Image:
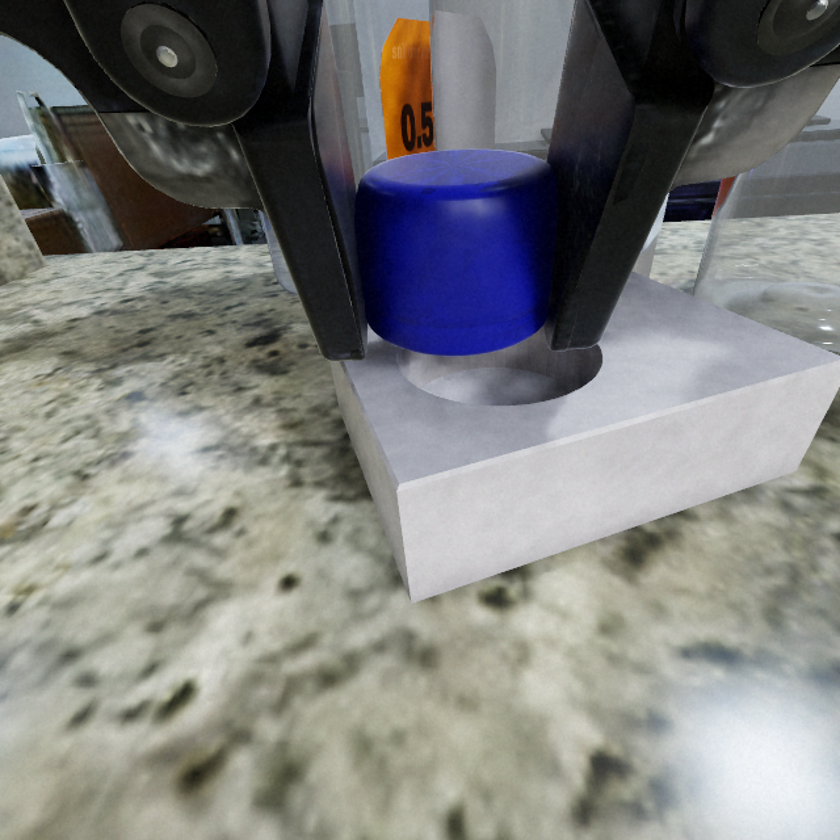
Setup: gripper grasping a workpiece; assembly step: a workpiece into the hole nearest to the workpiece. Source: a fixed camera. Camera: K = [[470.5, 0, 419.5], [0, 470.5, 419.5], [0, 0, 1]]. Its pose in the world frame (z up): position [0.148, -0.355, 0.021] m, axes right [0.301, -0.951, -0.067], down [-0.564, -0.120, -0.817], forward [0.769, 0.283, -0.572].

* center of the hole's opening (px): (496, 350)
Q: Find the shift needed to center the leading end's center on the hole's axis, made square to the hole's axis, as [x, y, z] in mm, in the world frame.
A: [4.1, -6.3, 0.0]
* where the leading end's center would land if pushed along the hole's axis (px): (457, 358)
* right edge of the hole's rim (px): (600, 348)
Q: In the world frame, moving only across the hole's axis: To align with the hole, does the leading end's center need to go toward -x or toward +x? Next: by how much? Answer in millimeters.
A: 4.1 mm +x
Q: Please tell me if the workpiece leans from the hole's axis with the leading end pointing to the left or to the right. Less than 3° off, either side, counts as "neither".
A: neither
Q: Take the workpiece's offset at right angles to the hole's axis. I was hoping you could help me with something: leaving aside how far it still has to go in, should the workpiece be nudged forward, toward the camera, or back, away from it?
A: back
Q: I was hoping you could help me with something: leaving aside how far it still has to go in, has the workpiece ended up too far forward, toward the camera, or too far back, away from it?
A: forward
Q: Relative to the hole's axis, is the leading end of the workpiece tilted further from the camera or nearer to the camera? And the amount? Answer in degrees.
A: 4° further
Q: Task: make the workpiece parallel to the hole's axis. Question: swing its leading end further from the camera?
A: no
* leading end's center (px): (456, 313)
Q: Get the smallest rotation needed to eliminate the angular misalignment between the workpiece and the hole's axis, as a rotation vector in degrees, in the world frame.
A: [-2, 3, 0]
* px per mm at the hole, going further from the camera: 2.5
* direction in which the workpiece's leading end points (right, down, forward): [0.05, 0.78, 0.63]
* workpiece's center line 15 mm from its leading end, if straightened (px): (453, 219)
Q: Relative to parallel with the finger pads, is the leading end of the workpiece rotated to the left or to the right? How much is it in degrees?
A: 1° left
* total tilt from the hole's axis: 4°
